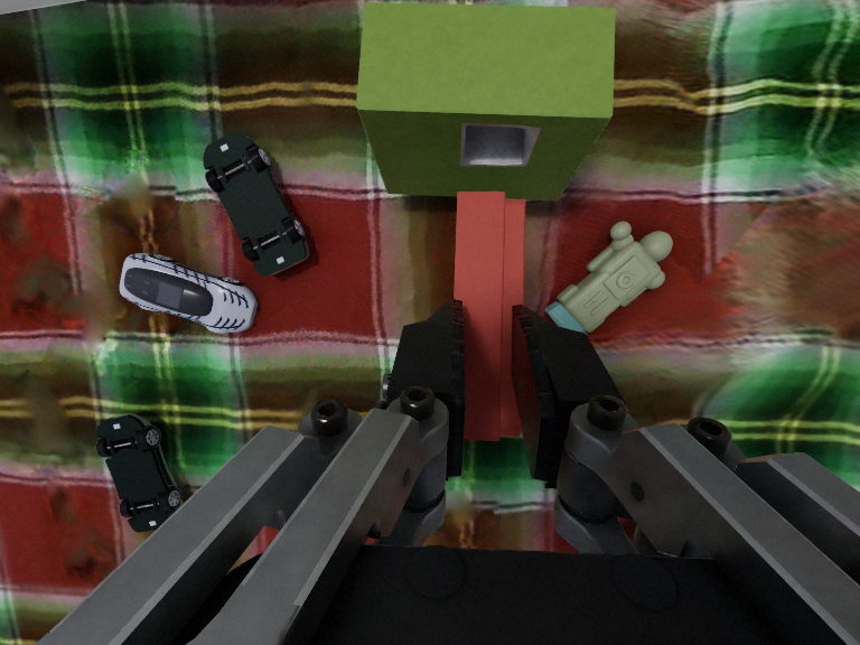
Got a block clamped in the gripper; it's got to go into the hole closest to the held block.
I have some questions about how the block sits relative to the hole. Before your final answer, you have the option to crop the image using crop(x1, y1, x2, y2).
crop(250, 40, 780, 570)
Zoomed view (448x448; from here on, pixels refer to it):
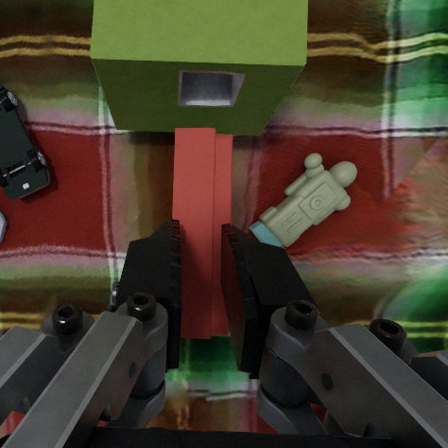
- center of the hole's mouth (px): (208, 90)
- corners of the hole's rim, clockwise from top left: (182, 72), (242, 74), (230, 106), (180, 104)
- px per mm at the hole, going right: 2.7
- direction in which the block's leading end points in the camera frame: [0.04, -0.99, 0.10]
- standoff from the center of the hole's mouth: 21.3 mm
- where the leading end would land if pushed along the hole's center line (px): (207, 83)
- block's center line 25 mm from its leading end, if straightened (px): (200, 210)
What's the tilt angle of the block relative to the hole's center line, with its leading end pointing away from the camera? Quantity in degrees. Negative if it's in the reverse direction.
0
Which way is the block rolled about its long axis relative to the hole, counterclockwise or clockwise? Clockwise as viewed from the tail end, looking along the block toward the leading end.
counterclockwise
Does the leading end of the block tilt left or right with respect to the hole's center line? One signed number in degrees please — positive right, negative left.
-1
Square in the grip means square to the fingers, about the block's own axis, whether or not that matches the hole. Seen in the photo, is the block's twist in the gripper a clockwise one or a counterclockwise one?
It's a counterclockwise twist.
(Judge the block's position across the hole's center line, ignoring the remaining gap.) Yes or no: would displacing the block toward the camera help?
No
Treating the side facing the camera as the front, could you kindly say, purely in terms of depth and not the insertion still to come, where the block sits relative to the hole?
In front of it
